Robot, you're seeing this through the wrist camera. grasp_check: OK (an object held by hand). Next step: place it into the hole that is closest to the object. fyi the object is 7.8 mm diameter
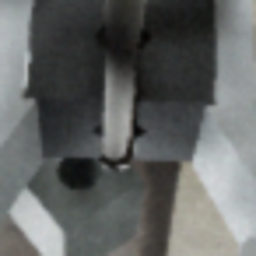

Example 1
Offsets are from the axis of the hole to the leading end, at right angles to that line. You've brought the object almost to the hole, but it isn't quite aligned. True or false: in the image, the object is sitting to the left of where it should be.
False
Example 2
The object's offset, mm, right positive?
6.9 mm
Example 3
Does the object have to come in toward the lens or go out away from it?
in
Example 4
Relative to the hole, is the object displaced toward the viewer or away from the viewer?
Away from the viewer
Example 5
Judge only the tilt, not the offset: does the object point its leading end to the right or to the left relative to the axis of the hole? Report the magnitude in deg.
0°
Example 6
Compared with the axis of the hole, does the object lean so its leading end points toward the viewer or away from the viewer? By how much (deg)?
away, 18°
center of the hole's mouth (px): [79, 170]
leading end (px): [114, 152]
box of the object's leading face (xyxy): [94, 133, 133, 171]
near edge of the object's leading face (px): [113, 171]
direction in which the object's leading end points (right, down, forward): [-0.07, 0.21, 0.98]
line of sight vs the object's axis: 12°
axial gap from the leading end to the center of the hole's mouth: 2.1 mm
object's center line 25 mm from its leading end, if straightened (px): [118, 84]
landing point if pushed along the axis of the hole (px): [113, 157]
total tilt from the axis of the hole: 18°
